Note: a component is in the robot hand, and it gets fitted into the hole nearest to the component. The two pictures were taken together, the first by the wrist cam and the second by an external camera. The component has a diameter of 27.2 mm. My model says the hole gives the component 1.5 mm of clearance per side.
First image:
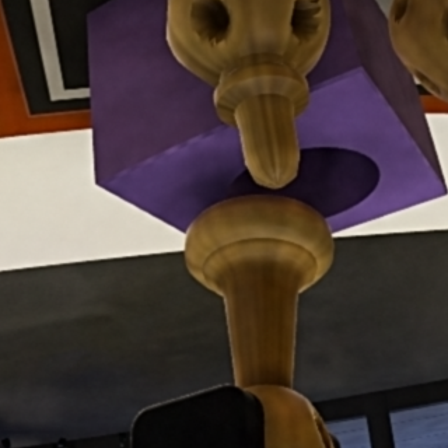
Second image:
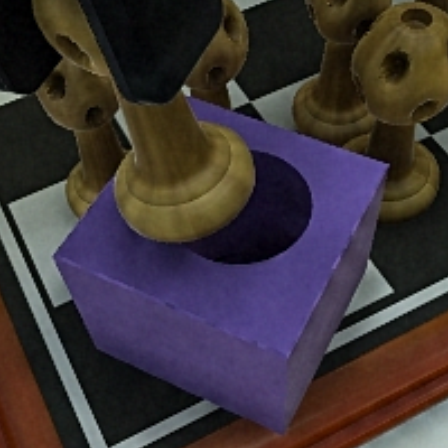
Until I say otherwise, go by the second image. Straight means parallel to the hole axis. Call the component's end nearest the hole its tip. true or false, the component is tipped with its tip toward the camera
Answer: true
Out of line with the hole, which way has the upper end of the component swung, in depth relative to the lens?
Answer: Away from the lens
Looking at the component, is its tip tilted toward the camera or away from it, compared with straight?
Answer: toward
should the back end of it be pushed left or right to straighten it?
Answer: right
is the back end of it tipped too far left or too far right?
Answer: left
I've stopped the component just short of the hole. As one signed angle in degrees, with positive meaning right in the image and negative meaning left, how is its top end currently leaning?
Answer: -10°
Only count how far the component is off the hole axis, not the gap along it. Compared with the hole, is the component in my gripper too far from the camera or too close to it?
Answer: It's too close to the camera.
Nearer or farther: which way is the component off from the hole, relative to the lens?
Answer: Nearer
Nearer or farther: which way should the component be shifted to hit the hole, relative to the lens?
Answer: Farther
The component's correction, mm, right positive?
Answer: 10.0 mm
